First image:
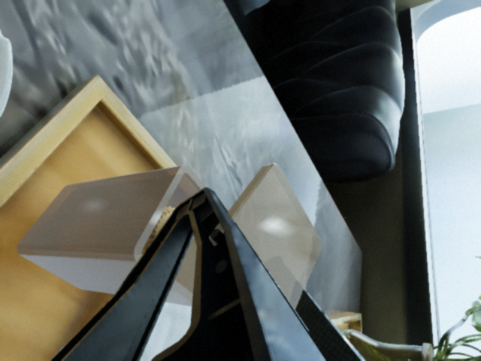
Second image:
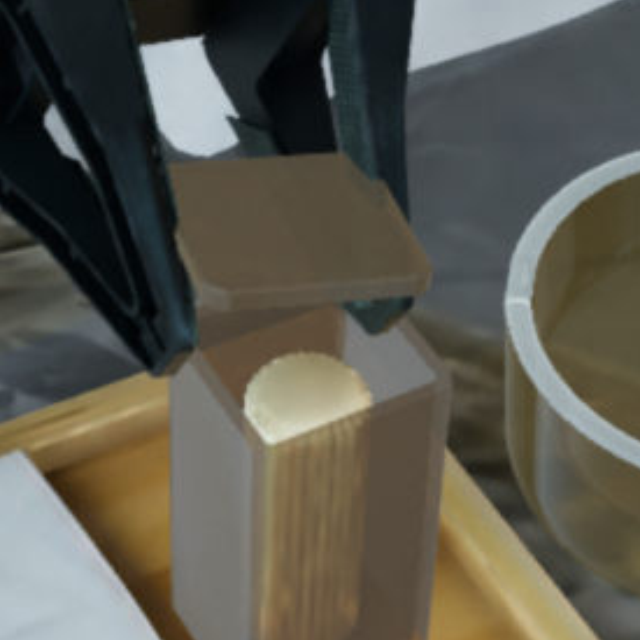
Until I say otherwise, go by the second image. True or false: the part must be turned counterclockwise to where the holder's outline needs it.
True
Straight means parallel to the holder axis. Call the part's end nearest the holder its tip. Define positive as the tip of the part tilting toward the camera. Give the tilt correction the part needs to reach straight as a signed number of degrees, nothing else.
-9
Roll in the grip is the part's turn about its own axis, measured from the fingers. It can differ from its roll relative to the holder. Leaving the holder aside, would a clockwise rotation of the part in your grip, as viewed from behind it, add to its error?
Yes
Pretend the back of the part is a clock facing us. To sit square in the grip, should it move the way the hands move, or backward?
It should move backward, 12°.
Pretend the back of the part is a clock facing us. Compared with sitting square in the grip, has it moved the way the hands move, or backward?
It has moved the way the hands move, 12°.
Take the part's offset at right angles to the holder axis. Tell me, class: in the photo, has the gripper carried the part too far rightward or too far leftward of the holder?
It has carried it too far leftward.
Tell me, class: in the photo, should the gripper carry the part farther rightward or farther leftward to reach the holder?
It should carry it farther rightward.
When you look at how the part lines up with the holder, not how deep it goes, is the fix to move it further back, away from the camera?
Yes
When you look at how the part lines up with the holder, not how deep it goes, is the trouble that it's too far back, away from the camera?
No
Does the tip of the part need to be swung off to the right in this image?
Yes.
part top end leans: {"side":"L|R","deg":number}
{"side":"R","deg":5}
